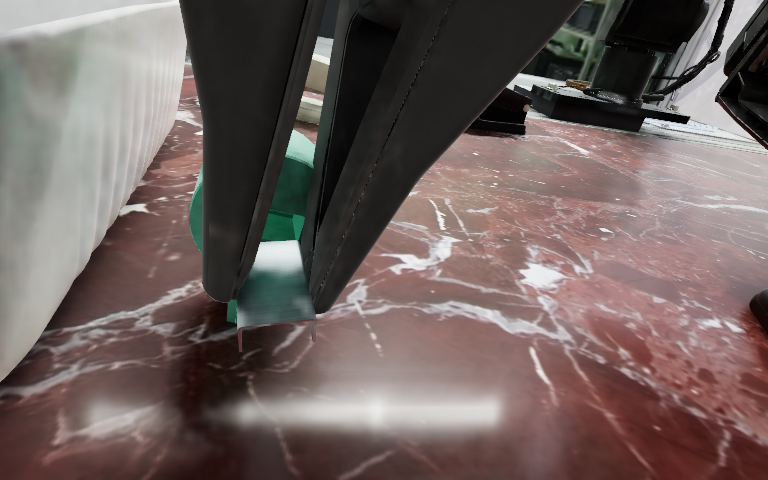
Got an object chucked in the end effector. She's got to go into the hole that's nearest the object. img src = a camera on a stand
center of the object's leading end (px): [268, 253]
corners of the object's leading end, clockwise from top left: [235, 243], [299, 240], [298, 262], [237, 266]
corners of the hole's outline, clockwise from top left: [240, 201], [306, 216], [296, 245], [232, 232]
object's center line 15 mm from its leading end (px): [274, 301]
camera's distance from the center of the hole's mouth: 9.8 cm
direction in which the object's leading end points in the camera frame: [-0.29, -0.58, 0.76]
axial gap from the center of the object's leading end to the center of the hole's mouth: 9.8 mm
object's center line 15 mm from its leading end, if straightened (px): [270, 297]
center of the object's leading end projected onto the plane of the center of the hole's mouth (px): [267, 230]

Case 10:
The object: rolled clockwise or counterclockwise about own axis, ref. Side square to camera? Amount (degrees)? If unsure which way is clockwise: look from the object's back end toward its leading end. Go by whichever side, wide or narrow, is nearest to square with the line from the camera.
4.4 degrees clockwise

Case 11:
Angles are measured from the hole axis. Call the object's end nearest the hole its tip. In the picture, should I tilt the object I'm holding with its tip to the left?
No

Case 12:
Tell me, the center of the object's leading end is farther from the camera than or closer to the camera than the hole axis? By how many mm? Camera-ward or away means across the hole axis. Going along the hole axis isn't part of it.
1.6 mm farther

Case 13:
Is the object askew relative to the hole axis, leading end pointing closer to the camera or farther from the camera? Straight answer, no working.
closer

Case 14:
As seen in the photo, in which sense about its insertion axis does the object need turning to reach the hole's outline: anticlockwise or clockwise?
clockwise

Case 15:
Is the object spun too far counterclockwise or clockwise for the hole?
Counterclockwise

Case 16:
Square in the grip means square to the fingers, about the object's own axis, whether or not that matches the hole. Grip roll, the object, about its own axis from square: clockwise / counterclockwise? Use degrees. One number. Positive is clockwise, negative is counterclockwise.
-13.5
